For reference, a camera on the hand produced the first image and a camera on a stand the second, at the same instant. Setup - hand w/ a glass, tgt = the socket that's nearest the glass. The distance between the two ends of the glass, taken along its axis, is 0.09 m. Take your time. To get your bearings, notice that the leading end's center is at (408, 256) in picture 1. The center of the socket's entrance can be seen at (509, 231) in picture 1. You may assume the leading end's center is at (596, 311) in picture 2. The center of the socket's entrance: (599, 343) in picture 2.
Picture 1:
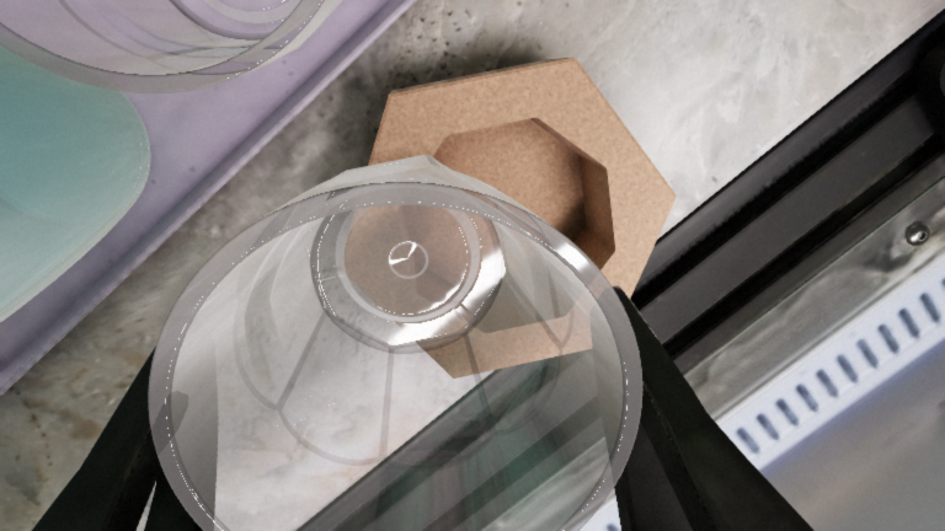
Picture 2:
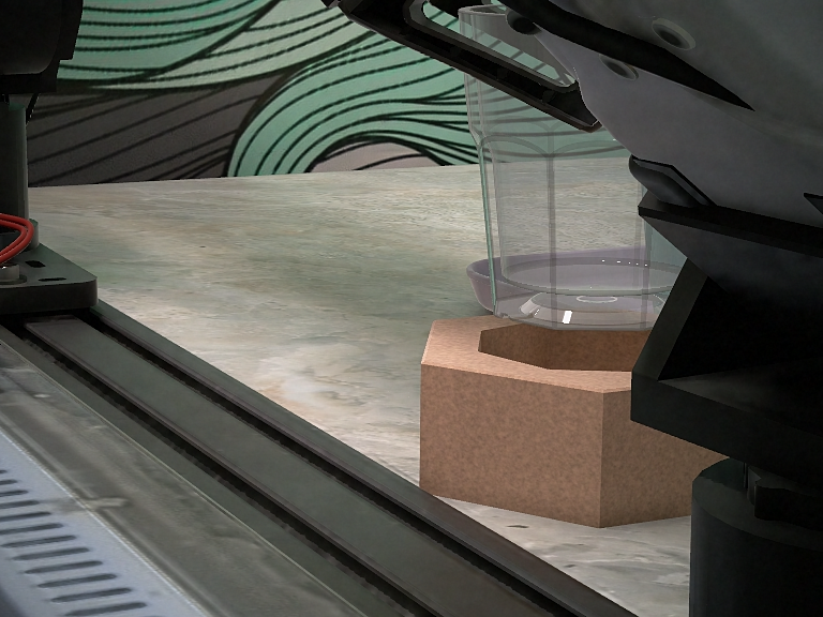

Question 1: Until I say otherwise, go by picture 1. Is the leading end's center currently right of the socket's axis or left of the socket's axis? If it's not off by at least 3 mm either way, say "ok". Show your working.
Leading end at (408, 256), socket at (509, 231)
Gap along the axis ≈ 2.7 mm
Pushed straight in, it lands at (408, 253)
Its miss has a component of 103.4 px left
Scale that way ≈ 3.08 px/mm
Offset = 103.4 / 3.08 = 33.6 mm
Answer: left

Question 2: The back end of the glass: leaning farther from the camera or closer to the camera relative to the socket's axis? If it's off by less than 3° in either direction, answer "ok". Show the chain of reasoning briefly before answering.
If it were straight, the glass would be seen about 18° from end-on
It's seen about 18° from end-on
Its back end leans 18 - 18 = 0°
Answer: ok

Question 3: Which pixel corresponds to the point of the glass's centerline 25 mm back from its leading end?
(408, 284)

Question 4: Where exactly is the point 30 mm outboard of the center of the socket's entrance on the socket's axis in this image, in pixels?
(527, 260)

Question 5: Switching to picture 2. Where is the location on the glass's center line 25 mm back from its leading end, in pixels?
(598, 229)

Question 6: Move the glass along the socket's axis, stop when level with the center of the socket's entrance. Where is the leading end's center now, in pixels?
(596, 320)
